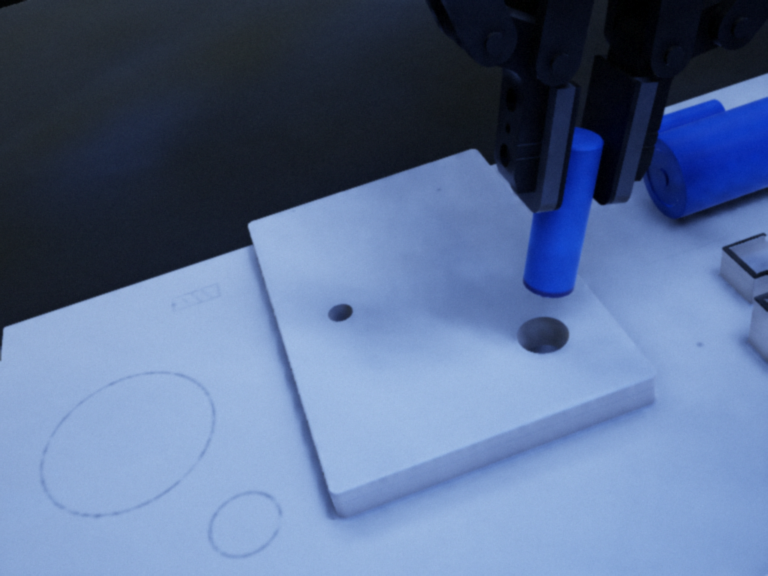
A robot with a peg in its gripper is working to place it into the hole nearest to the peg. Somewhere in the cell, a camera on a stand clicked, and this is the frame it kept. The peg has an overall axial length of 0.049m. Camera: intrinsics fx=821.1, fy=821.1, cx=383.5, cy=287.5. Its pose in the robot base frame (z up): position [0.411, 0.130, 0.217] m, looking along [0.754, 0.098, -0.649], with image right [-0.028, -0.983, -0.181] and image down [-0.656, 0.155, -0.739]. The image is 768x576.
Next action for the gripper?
Swing the peg's upper end 12° left and 9° toward the camera, pivoting on its lower end. Move the peg 3 mm left and 1 mm toward the camera. Then guide it straight in.

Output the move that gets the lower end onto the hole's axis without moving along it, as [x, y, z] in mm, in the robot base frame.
[-0.3, 2.9, 0.0]

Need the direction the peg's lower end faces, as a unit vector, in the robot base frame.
[-0.12, 0.22, -0.97]
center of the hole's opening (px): [542, 334]
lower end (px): [548, 284]
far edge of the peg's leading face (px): [546, 270]
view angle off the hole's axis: 45°
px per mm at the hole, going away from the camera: 2.2
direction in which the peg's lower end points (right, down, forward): [-0.04, 0.83, 0.56]
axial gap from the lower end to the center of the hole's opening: 21 mm
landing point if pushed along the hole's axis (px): [551, 332]
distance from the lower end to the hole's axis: 3 mm
